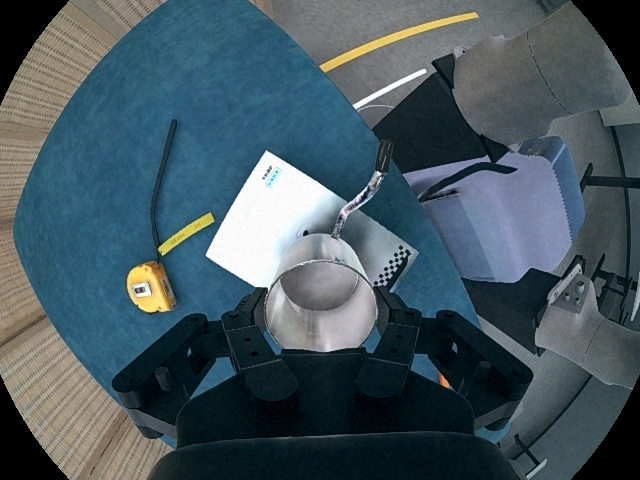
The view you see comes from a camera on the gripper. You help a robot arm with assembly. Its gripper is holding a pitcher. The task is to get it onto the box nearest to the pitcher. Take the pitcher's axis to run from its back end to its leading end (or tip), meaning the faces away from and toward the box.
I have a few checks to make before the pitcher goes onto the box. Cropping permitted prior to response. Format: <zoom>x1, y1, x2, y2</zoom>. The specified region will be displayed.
<zoom>120, 90, 460, 430</zoom>
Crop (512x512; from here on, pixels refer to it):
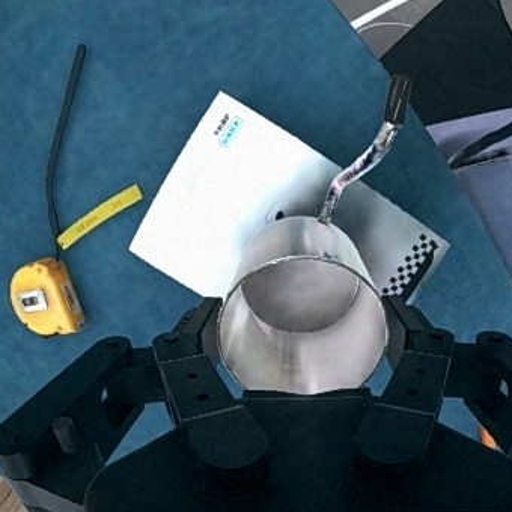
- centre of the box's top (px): (293, 248)
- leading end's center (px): (300, 277)
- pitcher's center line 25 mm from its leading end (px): (301, 291)
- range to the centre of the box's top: 22.9 cm
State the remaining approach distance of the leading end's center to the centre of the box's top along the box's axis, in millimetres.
Unclear from nearly end-on: about 14 to 37 mm. A look from the side would help.
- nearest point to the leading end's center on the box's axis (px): (296, 259)
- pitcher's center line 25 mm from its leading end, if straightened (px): (304, 292)
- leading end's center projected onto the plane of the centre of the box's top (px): (297, 264)
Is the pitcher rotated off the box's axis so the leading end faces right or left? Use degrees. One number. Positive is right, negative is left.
3.8
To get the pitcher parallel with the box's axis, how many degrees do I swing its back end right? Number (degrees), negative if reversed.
3.8
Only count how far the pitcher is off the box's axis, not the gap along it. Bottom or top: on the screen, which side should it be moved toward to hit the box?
top
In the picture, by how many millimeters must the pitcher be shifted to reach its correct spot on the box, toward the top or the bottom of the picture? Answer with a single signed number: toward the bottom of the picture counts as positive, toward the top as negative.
-10.7 mm
